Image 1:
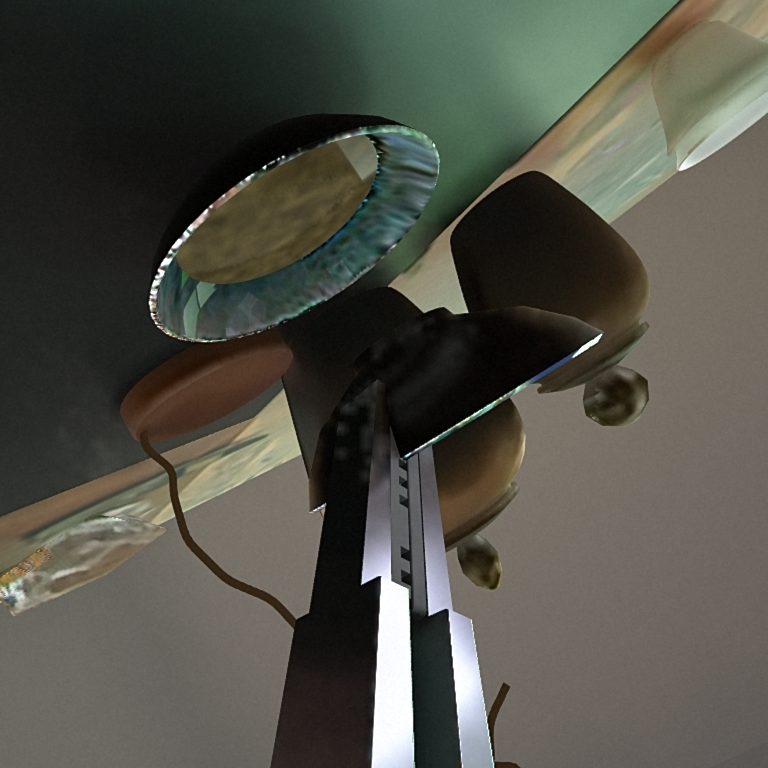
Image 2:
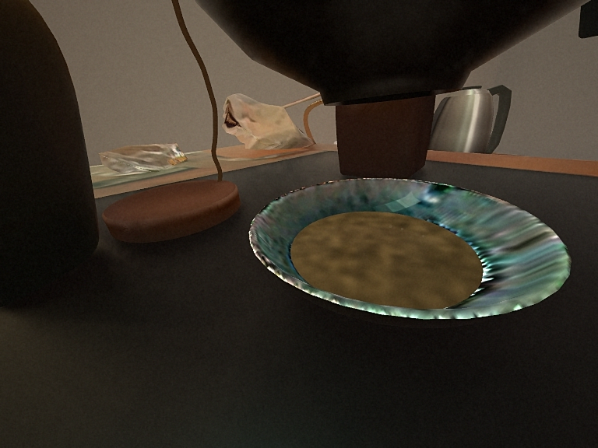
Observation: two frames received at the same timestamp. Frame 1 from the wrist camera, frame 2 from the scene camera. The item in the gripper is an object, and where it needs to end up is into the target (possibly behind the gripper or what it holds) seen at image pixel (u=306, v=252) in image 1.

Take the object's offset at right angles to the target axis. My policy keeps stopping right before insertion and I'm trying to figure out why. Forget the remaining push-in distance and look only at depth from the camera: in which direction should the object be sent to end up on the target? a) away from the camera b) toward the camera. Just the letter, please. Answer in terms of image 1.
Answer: b

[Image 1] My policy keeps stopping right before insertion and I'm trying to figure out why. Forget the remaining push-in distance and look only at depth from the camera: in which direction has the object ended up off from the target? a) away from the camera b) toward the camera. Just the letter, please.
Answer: a

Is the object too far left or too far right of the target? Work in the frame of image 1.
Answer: right
